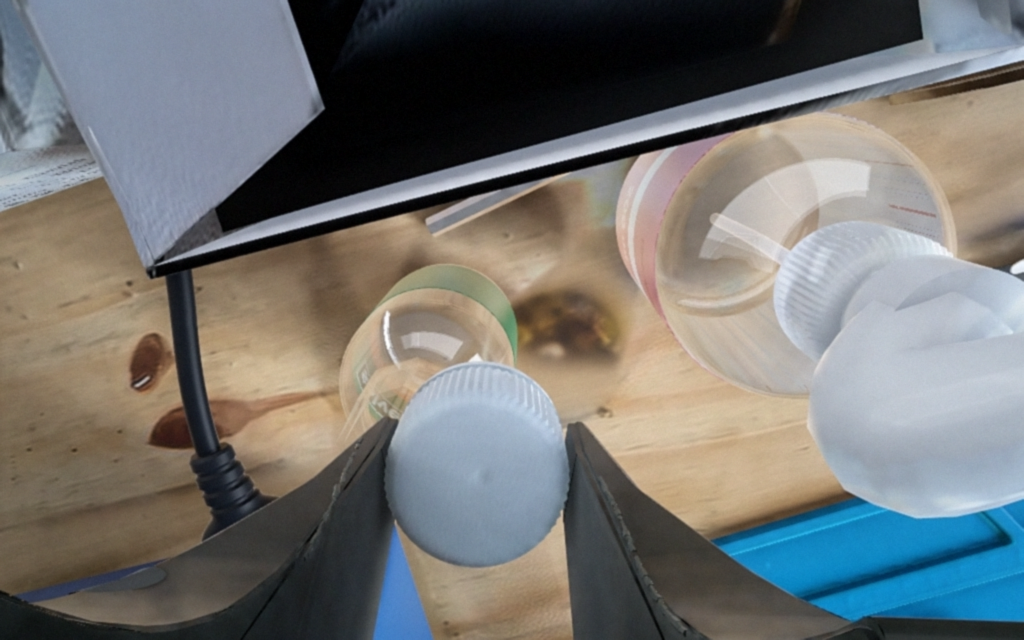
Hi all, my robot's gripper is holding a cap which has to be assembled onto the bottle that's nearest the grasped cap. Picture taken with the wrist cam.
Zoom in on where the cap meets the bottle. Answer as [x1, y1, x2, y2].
[230, 180, 690, 640]
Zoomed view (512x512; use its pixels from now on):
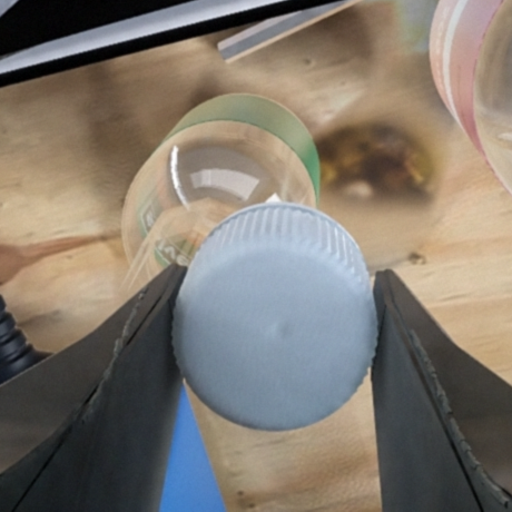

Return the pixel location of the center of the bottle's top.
(189, 297)

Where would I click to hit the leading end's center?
(279, 289)

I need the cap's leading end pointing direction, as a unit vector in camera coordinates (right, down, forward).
[-0.01, -0.16, 0.99]

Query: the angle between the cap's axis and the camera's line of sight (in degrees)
18.1°

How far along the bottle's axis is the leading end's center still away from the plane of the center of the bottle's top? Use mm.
7 mm

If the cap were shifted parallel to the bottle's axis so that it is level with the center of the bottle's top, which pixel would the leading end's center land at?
(281, 275)

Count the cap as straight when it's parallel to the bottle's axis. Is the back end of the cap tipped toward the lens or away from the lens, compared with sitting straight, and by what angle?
Toward the lens, 5.0°

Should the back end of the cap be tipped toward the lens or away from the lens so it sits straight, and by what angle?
Away from the lens, 5.0°

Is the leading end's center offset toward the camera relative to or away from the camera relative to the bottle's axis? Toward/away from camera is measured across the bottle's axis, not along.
Toward

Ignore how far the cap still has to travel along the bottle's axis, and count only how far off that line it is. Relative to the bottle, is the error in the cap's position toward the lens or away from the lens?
Toward the lens
